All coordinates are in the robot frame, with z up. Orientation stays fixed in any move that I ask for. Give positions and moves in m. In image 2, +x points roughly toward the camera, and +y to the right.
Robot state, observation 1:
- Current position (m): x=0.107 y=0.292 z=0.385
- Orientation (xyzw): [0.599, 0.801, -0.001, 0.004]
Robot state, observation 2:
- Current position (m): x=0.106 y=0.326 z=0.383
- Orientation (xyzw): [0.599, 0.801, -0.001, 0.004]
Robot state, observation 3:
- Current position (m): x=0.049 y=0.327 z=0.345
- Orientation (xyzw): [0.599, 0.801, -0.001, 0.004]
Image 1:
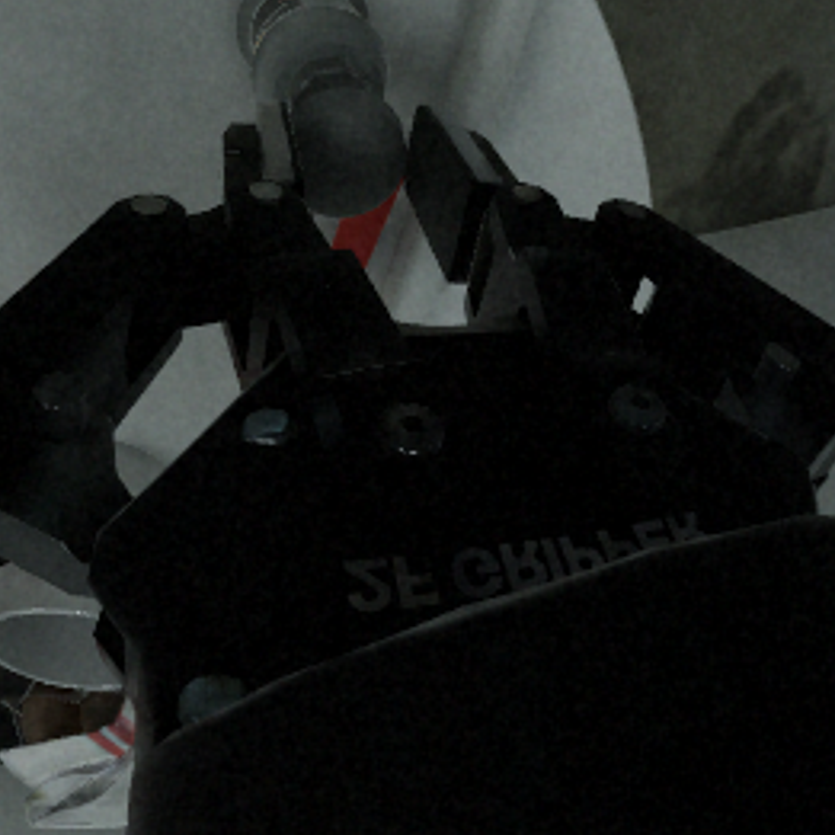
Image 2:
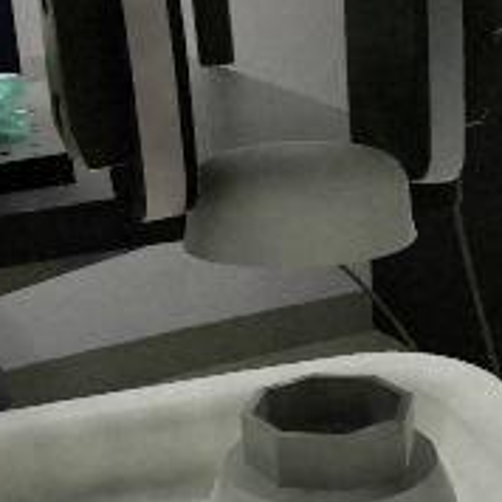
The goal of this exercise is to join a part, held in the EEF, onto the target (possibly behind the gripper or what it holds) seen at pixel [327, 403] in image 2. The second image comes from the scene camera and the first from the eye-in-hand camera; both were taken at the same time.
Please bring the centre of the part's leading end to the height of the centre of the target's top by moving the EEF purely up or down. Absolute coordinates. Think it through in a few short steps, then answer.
Now at x=0.049 y=0.327 z=0.345
Move by x=0.000 y=0.000 z=-0.024
x: 0.049 + 0.000 = 0.049
y: 0.327 + 0.000 = 0.327
z: 0.345 - 0.024 = 0.321
Answer: x=0.049 y=0.327 z=0.321
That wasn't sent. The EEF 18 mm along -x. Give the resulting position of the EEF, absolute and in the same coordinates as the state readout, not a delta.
x=0.031 y=0.327 z=0.345
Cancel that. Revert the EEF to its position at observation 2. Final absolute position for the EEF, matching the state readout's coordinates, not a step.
x=0.106 y=0.326 z=0.383
